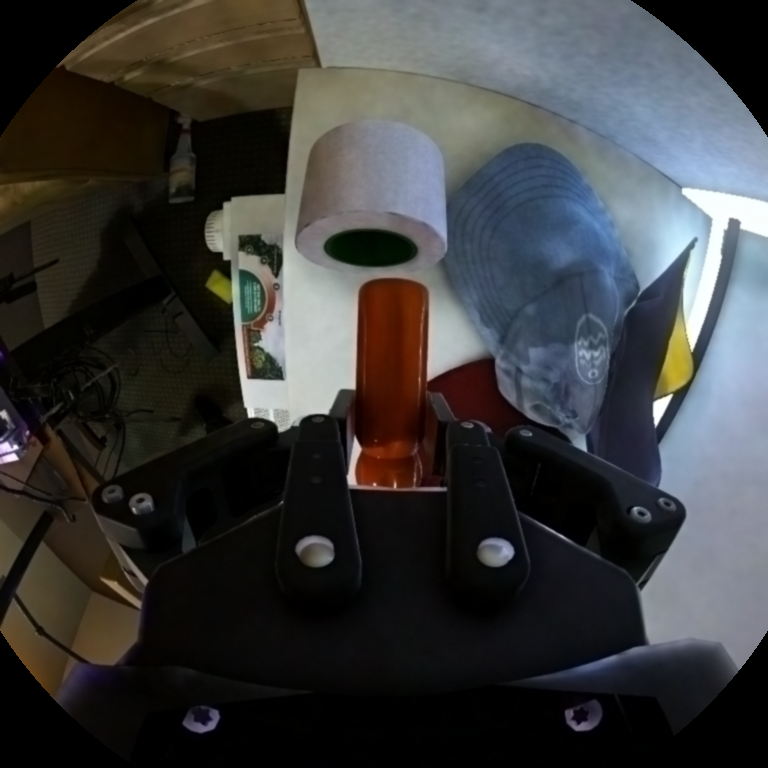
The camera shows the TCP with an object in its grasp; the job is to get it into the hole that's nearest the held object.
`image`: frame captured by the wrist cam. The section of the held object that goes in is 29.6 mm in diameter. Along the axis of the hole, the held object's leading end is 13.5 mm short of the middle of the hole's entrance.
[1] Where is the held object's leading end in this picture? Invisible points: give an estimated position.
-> (394, 283)
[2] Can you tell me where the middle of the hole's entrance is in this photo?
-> (370, 250)
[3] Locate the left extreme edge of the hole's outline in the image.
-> (328, 249)
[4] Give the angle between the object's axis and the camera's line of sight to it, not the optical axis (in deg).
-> 77 degrees
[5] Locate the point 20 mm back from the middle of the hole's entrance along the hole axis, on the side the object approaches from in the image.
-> (368, 295)
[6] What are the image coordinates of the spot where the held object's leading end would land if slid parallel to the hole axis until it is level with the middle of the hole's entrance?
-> (394, 254)
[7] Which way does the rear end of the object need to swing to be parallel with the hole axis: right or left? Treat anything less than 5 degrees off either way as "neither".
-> neither
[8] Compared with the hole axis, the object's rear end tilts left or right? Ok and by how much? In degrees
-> right, 1 degree
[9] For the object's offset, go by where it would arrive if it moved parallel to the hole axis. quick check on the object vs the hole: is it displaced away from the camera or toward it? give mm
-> away from the camera, 3.5 mm
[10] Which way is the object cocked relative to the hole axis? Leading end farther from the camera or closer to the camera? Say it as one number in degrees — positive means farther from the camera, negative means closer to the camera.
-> -6
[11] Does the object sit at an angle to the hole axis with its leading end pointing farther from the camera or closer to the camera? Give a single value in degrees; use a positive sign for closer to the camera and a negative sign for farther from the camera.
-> 6
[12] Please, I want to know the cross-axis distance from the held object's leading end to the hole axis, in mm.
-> 10.9 mm
